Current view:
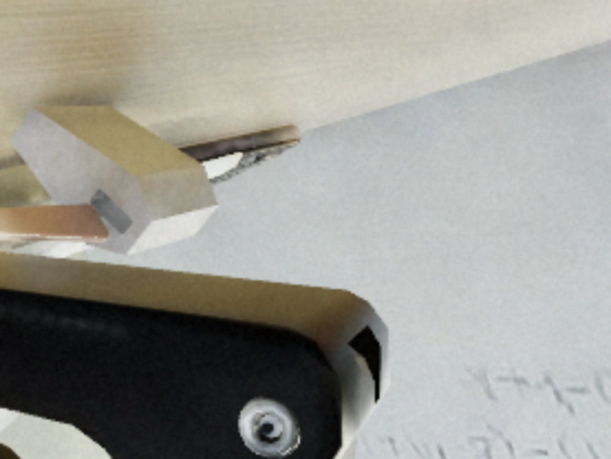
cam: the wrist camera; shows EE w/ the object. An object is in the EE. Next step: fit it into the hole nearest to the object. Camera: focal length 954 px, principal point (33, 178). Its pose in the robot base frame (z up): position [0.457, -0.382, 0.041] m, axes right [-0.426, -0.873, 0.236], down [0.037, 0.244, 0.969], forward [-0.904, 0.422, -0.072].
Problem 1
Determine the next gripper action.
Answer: Swing the object's rear end 5 degrees down in the image and 4 degrees away from the camera, pivoting on its leading end. Roll it 14 degrees counterclockwise, as seen from its rear end. Shift the object 2.5 mm up in the image and 2.0 mm towards the camera. Then push it straight in.

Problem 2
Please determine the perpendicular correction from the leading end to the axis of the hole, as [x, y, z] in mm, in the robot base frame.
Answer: [0.3, -2.0, -2.4]

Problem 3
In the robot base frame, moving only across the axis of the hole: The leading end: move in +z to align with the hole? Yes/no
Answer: No

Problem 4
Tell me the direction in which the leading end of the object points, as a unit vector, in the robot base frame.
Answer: [-0.99, -0.07, 0.09]

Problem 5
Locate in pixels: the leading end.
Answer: (99, 222)

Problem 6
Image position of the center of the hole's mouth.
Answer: (110, 211)

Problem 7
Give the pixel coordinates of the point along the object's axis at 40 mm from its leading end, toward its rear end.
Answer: (25, 223)

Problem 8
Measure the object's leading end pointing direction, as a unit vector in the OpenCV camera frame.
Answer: [0.50, 0.04, 0.86]

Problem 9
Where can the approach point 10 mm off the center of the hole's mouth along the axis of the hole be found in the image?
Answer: (93, 215)

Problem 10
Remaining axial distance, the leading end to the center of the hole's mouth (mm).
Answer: 4.3 mm

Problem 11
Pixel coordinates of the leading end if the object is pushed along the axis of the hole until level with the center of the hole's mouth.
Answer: (106, 221)

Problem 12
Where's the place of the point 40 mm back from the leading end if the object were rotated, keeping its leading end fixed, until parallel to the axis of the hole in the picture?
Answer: (18, 241)
